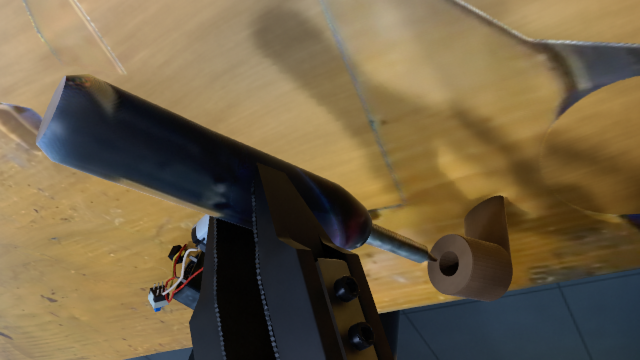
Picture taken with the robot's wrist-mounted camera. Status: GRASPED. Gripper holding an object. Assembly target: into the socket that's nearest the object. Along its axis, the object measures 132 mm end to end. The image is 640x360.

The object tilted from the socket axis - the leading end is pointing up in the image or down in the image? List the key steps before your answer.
Leading end at (436, 260)
50 mm back along its center line: (333, 219)
If it were straight, that would be at (320, 235)
The difference has a component of 18.2 px up in the image
At about 3.26 px/mm, that's 18.2 / 3.26 = 5.6 mm
Its rear end leans asin(5.6 / 50) = 6° that way, so its leading end points down in the image
Final answer: down
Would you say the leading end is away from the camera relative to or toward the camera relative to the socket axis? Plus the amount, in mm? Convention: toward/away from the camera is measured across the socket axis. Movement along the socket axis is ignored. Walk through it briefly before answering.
Leading end at (436, 260), socket at (448, 263)
Gap along the axis ≈ 2.2 mm
Pushed straight in, it lands at (441, 261)
Its miss has a component of 8.0 px away from the camera
Scale that way ≈ 2.06 px/mm
Offset = 8.0 / 2.06 = 3.9 mm
Final answer: away, 3.9 mm
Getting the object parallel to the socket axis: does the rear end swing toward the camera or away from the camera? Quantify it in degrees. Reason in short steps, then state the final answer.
If it were straight, the object would be seen about 46° from end-on
It's seen about 41° from end-on
Its rear end leans 46 - 41 = 5° toward the camera, so its leading end points away from the camera
Final answer: away, 5°
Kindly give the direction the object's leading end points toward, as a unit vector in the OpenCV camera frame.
[0.76, 0.34, 0.55]
